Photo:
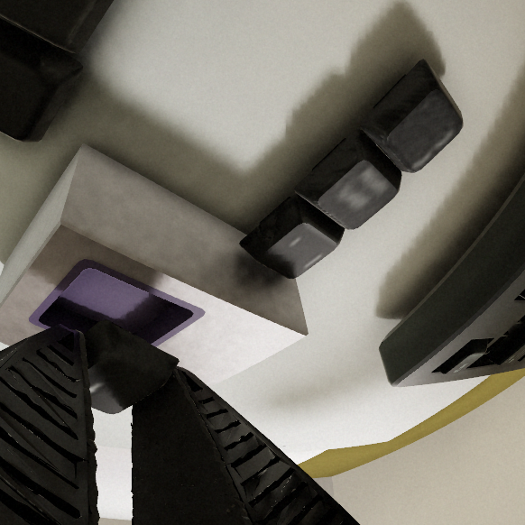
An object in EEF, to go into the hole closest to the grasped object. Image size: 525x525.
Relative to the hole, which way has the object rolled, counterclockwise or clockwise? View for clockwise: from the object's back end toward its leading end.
Clockwise

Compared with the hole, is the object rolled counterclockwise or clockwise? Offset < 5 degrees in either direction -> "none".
Clockwise

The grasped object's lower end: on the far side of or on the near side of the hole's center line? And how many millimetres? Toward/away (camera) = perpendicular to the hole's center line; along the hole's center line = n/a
Near side, 2 mm

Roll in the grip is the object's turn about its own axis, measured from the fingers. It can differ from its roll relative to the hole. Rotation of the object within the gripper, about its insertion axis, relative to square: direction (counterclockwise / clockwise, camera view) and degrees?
clockwise, 9.8°

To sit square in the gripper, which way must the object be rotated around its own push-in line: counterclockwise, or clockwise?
It must be rotated counterclockwise, by 9.8 degrees.

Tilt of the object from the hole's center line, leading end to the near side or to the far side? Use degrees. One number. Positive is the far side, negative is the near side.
+12.4

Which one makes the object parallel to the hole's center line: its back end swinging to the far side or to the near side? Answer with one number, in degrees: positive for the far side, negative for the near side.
+12.4

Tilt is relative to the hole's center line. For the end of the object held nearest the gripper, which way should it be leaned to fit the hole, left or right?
left

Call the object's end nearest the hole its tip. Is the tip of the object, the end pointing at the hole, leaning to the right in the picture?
No

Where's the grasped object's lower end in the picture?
(109, 344)

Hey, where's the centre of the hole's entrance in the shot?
(112, 318)

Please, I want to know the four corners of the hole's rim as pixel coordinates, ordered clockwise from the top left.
(87, 265), (197, 313), (130, 357), (35, 321)

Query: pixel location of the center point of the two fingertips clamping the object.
(109, 357)

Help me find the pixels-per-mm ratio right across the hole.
5.0

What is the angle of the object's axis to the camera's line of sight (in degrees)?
49.5 degrees

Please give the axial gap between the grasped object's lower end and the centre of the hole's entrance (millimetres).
7 mm

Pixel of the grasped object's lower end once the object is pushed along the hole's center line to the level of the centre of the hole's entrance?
(113, 314)
